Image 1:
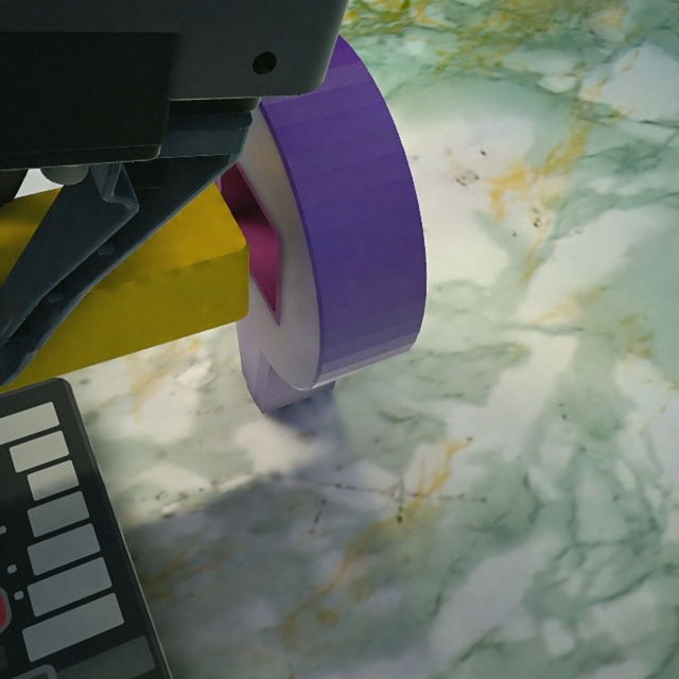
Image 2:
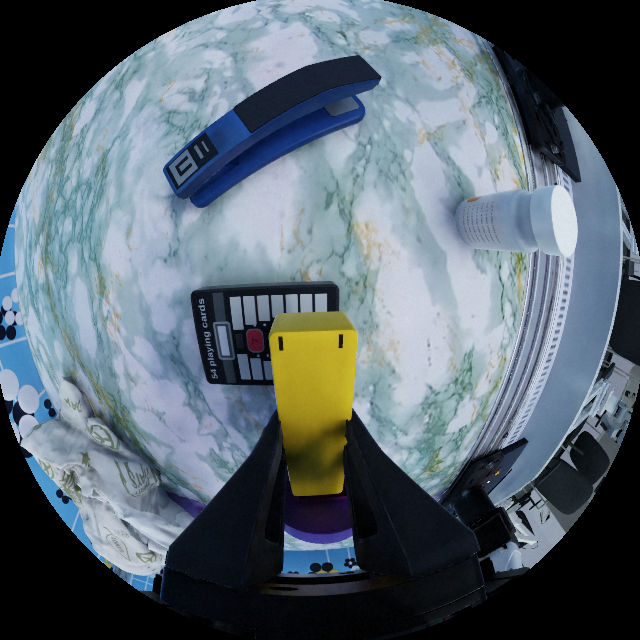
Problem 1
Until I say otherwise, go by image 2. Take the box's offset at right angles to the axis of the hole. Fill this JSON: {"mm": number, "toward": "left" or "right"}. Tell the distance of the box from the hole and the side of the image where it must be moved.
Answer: {"mm": 4, "toward": "right"}

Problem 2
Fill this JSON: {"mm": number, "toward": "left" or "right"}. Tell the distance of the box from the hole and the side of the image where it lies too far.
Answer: {"mm": 4, "toward": "left"}

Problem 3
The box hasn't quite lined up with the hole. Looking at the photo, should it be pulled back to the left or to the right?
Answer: It should be pulled back to the right.

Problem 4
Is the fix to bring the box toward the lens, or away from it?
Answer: Away from the lens, 3 mm.

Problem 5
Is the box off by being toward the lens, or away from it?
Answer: Toward the lens, 3 mm.

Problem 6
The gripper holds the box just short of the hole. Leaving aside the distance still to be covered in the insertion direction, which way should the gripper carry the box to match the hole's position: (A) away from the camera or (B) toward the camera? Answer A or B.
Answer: A
